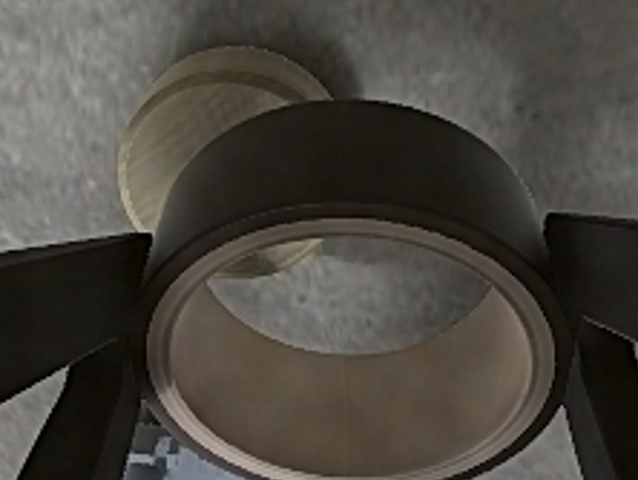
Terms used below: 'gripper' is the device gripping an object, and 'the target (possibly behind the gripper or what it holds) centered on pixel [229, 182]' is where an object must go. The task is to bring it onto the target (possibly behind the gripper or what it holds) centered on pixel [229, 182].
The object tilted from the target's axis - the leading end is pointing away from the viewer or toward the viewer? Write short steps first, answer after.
Leading end at [347, 251]
10 mm back along its center line: [347, 317]
If it were straight, that would be at [347, 302]
The difference has a component of 16.0 px away from the viewer
At about 7.38 px/mm, that's 16.0 / 7.38 = 2.2 mm
Its back end leans asin(2.2 / 10) = 13° that way, so its leading end points toward the viewer
=> Toward
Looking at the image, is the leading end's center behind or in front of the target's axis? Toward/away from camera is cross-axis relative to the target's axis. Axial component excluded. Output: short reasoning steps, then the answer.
Leading end at [347, 251], target at [229, 182]
Gap along the axis ≈ 8.4 mm
Pushed straight on, it lands at [347, 215]
Its miss has a component of 17.2 px away from the viewer
Scale that way ≈ 6.44 px/mm
Offset = 17.2 / 6.44 = 2.7 mm
=> Behind
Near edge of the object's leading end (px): [377, 98]
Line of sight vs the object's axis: 46 deg
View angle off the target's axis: 30 deg
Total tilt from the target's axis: 13 deg
